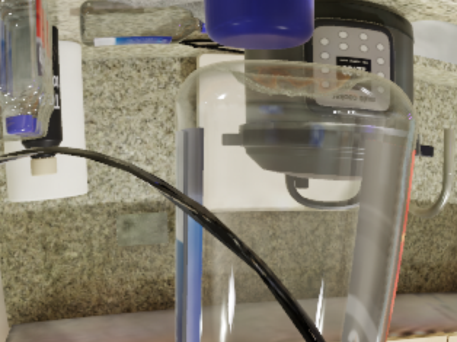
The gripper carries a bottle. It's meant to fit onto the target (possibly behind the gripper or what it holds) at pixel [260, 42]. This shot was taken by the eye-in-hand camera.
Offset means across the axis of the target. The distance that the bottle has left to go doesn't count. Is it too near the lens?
Yes
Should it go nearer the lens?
No
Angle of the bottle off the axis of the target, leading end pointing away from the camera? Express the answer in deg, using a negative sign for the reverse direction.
-4
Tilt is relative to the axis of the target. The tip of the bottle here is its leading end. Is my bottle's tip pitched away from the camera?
No.
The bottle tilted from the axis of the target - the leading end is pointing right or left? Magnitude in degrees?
3° right
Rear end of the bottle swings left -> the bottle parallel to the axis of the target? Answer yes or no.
no
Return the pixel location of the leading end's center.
[294, 70]
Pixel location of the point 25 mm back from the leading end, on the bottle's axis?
[290, 158]
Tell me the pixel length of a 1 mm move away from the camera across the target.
0.7
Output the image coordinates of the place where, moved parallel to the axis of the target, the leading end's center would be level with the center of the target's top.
[293, 37]
